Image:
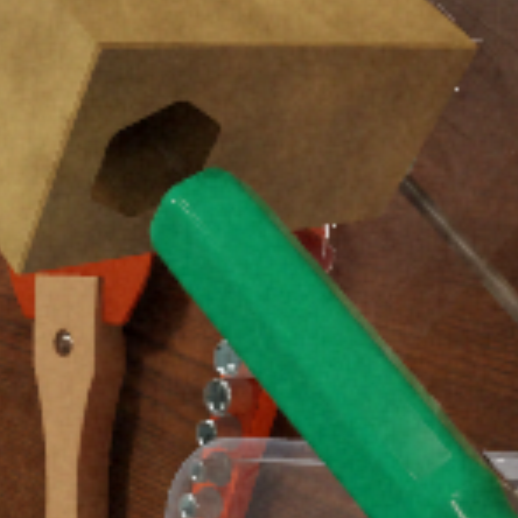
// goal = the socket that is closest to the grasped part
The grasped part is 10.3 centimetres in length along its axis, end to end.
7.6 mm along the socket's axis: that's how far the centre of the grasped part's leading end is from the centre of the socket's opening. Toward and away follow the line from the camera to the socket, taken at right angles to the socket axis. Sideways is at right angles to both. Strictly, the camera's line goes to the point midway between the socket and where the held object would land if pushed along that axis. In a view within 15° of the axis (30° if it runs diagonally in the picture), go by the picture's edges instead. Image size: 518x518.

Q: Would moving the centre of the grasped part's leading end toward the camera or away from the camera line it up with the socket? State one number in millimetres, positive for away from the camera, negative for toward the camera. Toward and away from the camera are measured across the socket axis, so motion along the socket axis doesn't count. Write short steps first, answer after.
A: Leading end at (188, 199), socket at (156, 160)
Gap along the axis ≈ 7.6 mm
Pushed straight in, it lands at (149, 153)
Its miss has a component of 10.2 px toward the camera
Scale that way ≈ 5.71 px/mm
Offset = 10.2 / 5.71 = 1.8 mm
=> 1.8

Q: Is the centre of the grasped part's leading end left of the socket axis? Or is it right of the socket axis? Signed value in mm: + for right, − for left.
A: -0.1

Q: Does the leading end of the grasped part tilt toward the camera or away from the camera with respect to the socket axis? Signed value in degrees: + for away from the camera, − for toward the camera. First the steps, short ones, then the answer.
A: Leading end at (188, 199)
30 mm back along its center line: (370, 420)
If it were straight, that would be at (369, 418)
The difference has a component of 1.7 px away from the camera
At about 3.78 px/mm, that's 1.7 / 3.78 = 0.4 mm
Its back end leans asin(0.4 / 30) = 1° that way, so its leading end points toward the camera
=> -1
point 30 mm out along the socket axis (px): (325, 363)
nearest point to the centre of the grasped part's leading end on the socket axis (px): (194, 206)
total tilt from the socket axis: 1 degree
